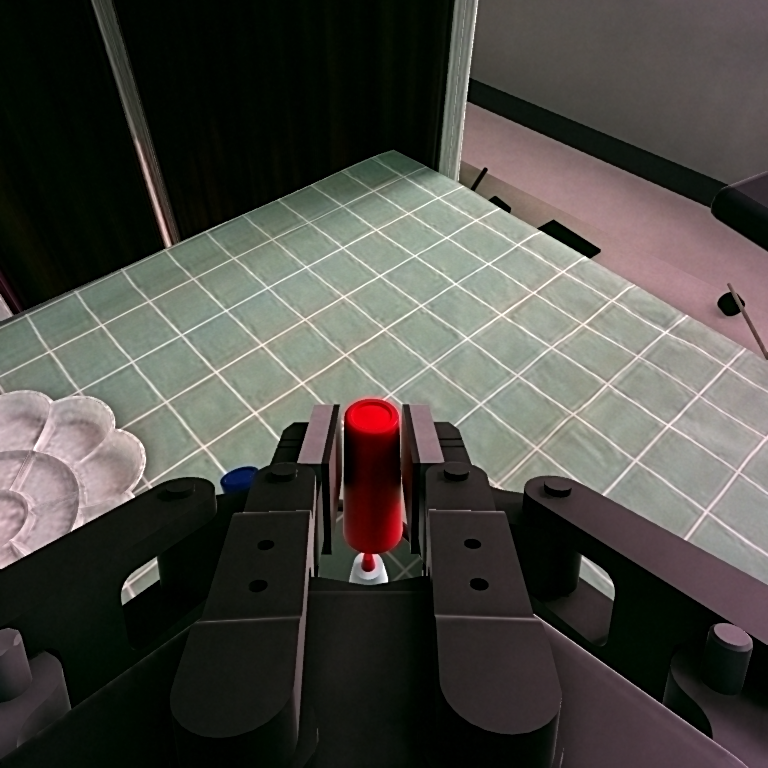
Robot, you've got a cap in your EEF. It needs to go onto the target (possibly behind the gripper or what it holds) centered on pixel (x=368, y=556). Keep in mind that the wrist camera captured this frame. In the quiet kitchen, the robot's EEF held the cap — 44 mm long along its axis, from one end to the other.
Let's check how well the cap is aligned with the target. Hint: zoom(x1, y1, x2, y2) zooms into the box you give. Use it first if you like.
zoom(280, 450, 430, 600)
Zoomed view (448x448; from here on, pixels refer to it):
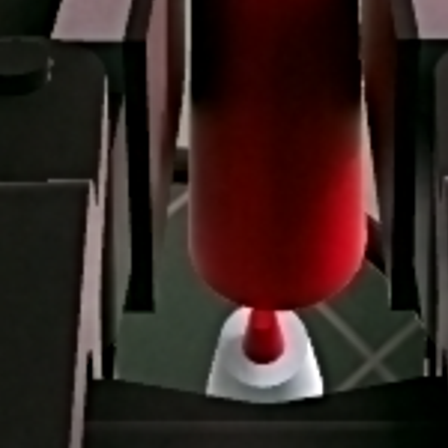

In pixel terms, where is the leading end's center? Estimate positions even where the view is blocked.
(277, 237)

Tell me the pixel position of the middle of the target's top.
(263, 317)

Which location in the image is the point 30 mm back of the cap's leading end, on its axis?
(275, 18)

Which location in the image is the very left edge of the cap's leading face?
(187, 240)

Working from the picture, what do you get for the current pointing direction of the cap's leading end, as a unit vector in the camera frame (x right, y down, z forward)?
[-0.01, 0.78, 0.63]

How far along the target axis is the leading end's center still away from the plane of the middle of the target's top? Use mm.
26.9 mm

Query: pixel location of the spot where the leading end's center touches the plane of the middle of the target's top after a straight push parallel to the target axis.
(278, 352)

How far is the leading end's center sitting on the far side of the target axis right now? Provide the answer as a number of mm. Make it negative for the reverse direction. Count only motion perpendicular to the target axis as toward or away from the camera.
-4.1

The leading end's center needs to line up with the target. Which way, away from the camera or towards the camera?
Away

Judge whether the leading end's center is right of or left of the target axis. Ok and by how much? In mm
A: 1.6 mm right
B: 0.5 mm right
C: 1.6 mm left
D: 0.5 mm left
A

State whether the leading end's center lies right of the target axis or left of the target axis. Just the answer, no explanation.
Right

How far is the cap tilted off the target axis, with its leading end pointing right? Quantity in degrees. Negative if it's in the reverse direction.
0

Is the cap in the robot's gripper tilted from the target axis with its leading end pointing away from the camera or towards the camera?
Towards

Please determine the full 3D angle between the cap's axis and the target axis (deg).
11°
